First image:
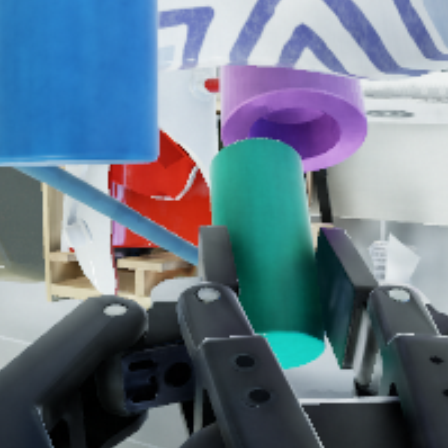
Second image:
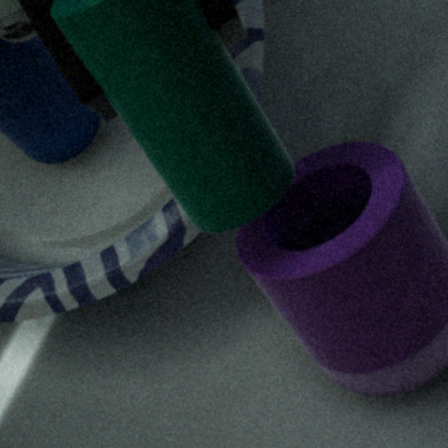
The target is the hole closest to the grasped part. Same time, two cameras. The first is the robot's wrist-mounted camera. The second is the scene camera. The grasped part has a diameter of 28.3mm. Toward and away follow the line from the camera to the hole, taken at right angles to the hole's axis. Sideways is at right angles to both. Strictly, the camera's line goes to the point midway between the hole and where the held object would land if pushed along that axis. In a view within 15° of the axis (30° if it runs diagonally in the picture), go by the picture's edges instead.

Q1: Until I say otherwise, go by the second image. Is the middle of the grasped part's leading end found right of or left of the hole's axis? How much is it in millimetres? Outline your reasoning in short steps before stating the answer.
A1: Leading end at [244, 195], hole at [317, 206]
Gap along the axis ≈ 13.2 mm
Pushed straight in, it lands at [271, 233]
Its miss has a component of 53.5 px left
Scale that way ≈ 4.04 px/mm
Offset = 53.5 / 4.04 = 13.2 mm
Answer: 13.2 mm left
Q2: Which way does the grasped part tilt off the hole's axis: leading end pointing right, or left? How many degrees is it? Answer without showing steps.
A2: 2° left
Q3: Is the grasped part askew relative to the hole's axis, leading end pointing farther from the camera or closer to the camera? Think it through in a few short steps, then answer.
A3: Leading end at [244, 195]
50 mm back along its center line: [132, 19]
If it were straight, that would be at [128, 31]
The difference has a component of 8.9 px farther from the camera
At about 1.75 px/mm, that's 8.9 / 1.75 = 5.1 mm
Its tail end leans asin(5.1 / 50) = 6° that way, so its leading end points closer to the camera
Answer: Closer
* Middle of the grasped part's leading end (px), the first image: [255, 166]
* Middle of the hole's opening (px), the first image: [294, 135]
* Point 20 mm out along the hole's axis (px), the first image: [299, 189]
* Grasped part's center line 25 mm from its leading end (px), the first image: [262, 236]
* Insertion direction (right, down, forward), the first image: [0.04, -0.95, 0.31]
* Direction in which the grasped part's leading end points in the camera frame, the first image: [0.00, -0.91, 0.41]
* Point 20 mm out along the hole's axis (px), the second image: [279, 147]
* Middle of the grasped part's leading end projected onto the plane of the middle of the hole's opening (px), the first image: [253, 130]
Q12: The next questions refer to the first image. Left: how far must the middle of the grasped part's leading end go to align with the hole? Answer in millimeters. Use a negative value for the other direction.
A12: -12.9
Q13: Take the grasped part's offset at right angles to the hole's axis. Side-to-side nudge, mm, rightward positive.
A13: 12.9 mm
